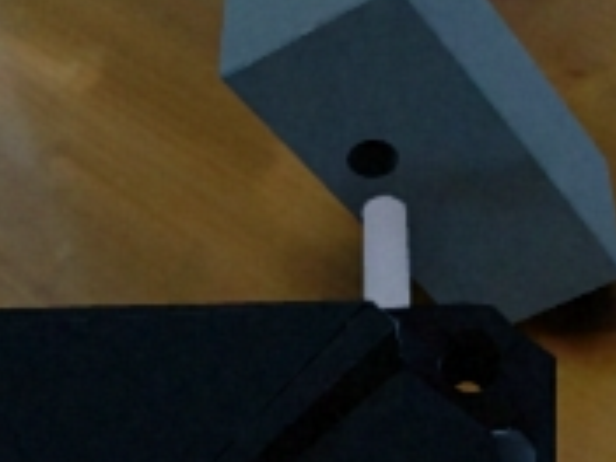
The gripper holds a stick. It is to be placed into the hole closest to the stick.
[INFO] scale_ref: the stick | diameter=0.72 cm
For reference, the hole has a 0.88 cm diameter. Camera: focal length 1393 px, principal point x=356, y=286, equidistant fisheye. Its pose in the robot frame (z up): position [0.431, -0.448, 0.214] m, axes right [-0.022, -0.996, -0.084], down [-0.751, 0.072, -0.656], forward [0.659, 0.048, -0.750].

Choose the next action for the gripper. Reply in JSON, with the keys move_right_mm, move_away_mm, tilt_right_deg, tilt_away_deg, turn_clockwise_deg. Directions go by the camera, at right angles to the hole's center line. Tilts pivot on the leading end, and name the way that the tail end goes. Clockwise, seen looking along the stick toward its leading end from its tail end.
{"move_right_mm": -1.7, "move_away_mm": -6.2, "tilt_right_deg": 0, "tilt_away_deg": -7, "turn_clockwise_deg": 0}
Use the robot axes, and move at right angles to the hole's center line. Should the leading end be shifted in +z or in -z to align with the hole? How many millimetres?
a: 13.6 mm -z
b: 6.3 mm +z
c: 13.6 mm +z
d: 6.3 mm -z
b
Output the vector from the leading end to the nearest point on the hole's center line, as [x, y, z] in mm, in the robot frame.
[0.0, 1.4, 6.3]
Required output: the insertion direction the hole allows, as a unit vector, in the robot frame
[1.00, -0.01, 0.00]
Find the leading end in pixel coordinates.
x=384, y=208
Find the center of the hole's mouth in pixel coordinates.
x=372, y=159
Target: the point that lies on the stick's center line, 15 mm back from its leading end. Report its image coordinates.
x=386, y=281
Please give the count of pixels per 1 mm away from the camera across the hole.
4.3
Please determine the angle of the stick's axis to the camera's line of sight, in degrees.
52.3°
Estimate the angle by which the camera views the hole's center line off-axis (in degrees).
43.5°
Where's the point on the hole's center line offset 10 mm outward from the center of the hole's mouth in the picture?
x=374, y=201
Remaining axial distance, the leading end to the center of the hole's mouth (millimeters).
5.7 mm
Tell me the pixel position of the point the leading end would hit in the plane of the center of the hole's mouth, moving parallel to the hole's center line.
x=383, y=185
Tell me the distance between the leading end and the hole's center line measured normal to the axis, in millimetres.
6.5 mm
